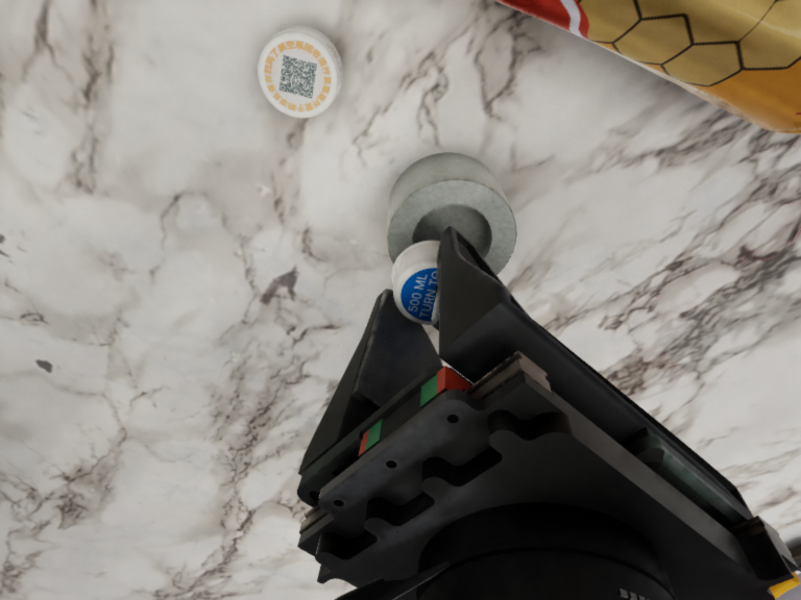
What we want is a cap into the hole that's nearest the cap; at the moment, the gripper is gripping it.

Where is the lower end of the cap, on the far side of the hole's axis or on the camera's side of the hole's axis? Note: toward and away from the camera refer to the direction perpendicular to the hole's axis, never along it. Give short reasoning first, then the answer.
Leading end at (430, 274), hole at (451, 241)
Gap along the axis ≈ 9.3 mm
Pushed straight in, it lands at (429, 262)
Its miss has a component of 17.2 px away from the camera
Scale that way ≈ 2.13 px/mm
Offset = 17.2 / 2.13 = 8.1 mm
Final answer: Far side
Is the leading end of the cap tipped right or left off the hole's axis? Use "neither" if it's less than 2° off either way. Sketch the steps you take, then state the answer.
Leading end at (430, 274)
10 mm back along its center line: (432, 288)
If it were straight, that would be at (432, 287)
The difference has a component of 0.0 px left
At about 2.62 px/mm, that's 0.0 / 2.62 = 0.0 mm
Its tail end leans asin(0.0 / 10) = 0° that way
Final answer: neither
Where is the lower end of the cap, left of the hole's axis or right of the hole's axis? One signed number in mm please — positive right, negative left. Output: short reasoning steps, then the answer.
Leading end at (430, 274), hole at (451, 241)
Gap along the axis ≈ 9.3 mm
Pushed straight in, it lands at (429, 262)
Its miss has a component of 25.6 px left
Scale that way ≈ 2.46 px/mm
Offset = 25.6 / 2.46 = 10.4 mm
Final answer: -10.4
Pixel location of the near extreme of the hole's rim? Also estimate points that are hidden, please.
(446, 204)
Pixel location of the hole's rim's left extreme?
(412, 247)
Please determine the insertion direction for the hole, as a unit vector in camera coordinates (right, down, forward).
[-0.01, -0.57, 0.82]
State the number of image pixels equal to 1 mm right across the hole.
2.5
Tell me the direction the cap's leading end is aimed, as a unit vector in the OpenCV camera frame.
[-0.01, -0.58, 0.81]
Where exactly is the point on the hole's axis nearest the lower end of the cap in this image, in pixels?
(454, 252)
